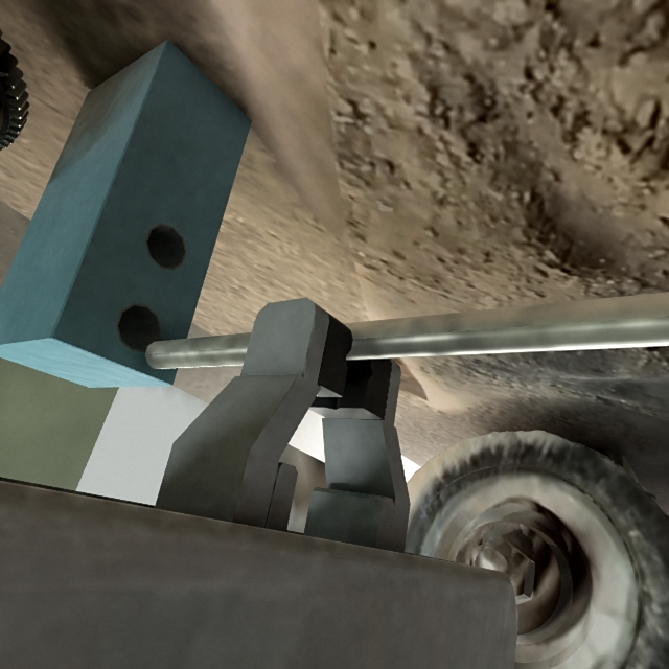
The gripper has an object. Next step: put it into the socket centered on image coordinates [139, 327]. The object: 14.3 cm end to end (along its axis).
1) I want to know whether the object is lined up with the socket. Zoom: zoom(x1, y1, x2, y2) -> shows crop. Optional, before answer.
zoom(90, 290, 240, 440)
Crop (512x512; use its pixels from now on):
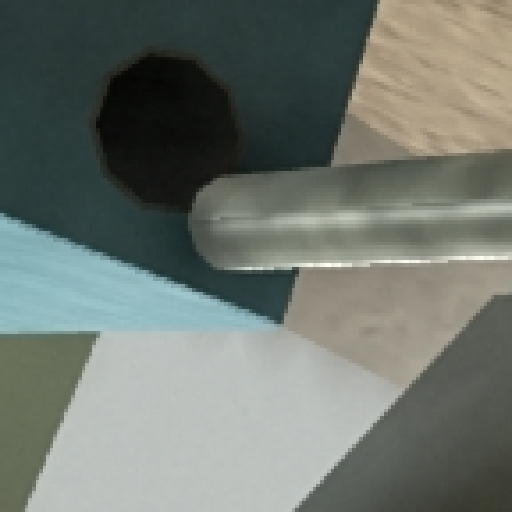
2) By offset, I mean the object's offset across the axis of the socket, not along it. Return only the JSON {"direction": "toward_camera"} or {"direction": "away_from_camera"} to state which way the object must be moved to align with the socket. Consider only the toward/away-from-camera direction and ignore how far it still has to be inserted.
{"direction": "toward_camera"}
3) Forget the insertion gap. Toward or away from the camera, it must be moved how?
Toward the camera
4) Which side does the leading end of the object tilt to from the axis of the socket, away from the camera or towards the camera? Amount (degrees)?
1° towards
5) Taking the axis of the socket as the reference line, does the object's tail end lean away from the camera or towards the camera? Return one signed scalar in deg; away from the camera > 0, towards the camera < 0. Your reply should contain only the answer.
1
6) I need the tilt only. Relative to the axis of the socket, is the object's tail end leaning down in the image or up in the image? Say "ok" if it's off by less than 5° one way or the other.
ok
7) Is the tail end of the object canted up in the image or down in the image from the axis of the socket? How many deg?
0°
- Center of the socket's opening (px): [169, 130]
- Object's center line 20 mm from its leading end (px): [369, 213]
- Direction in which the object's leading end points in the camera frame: [-0.81, 0.07, 0.59]
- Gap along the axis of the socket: 1 mm
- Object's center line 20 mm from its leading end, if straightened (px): [366, 213]
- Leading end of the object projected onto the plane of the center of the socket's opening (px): [226, 223]
